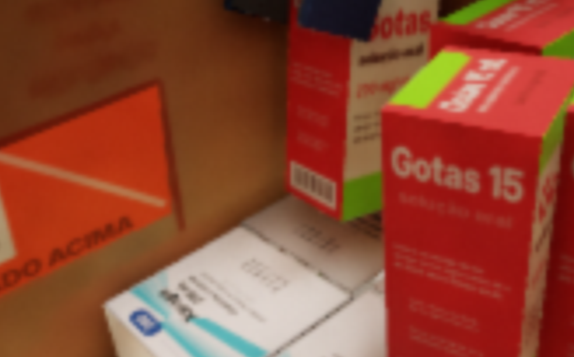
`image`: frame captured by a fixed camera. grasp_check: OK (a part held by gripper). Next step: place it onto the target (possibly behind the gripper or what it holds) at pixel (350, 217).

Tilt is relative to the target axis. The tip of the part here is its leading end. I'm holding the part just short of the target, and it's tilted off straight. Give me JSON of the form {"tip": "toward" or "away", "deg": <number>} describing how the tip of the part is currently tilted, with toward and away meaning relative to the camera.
{"tip": "toward", "deg": 9}
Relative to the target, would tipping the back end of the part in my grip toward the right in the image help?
No
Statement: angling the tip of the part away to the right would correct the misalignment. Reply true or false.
true
